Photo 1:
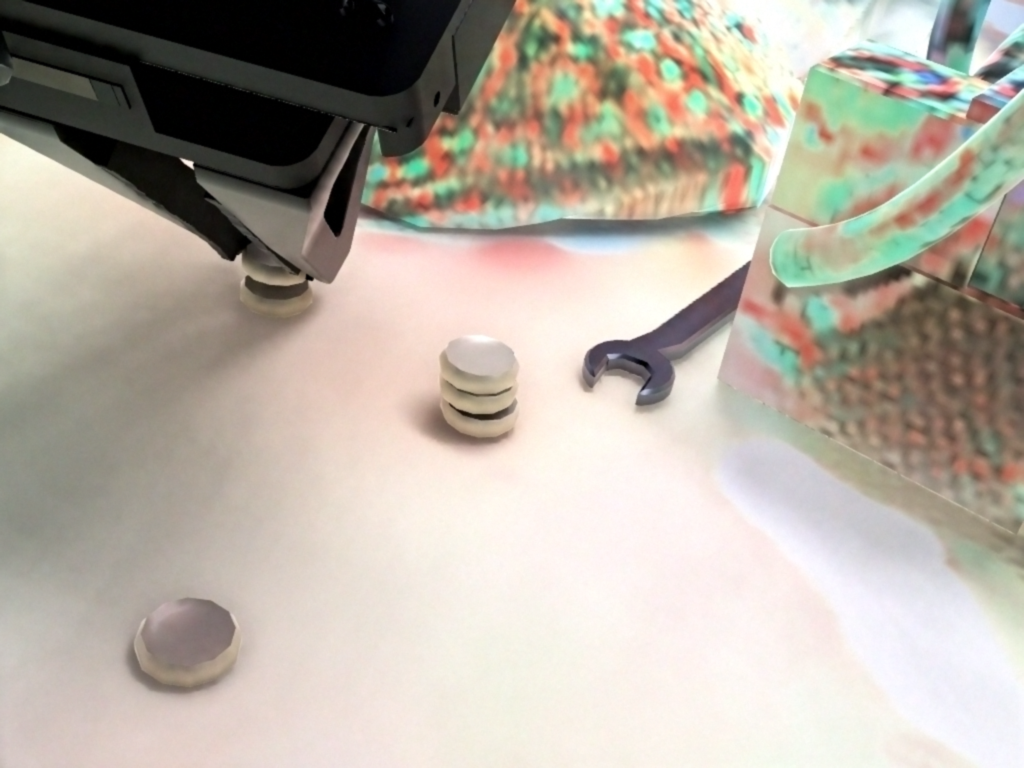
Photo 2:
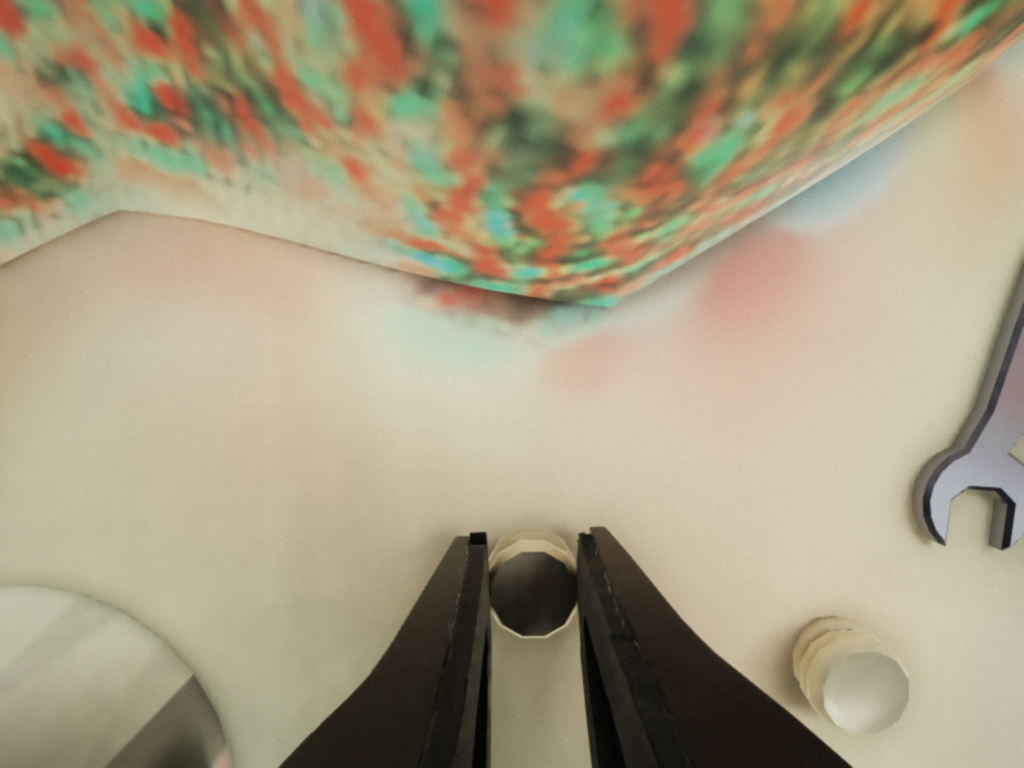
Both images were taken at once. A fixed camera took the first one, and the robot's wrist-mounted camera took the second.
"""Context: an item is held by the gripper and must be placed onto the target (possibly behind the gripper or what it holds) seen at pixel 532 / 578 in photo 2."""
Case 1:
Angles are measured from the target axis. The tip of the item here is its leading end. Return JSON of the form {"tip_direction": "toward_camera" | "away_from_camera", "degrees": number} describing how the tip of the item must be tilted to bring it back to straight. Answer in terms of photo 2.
{"tip_direction": "toward_camera", "degrees": 4}
